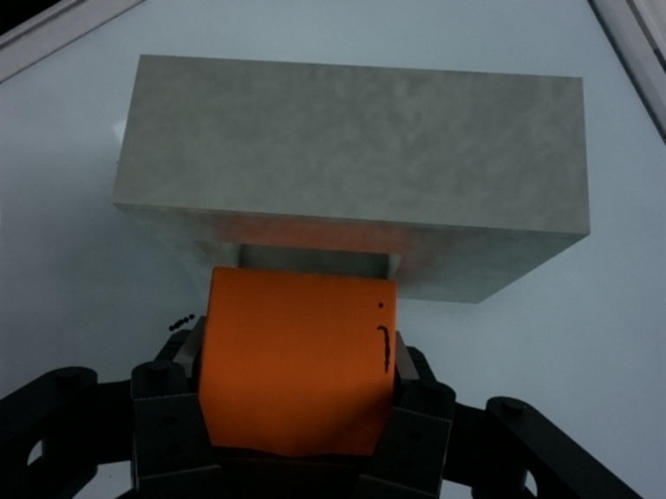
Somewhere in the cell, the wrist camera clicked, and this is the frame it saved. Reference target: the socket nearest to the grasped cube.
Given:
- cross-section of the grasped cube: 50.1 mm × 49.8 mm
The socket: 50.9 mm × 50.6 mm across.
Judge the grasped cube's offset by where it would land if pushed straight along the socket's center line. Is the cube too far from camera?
Yes
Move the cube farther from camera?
No
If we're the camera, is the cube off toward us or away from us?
away from us
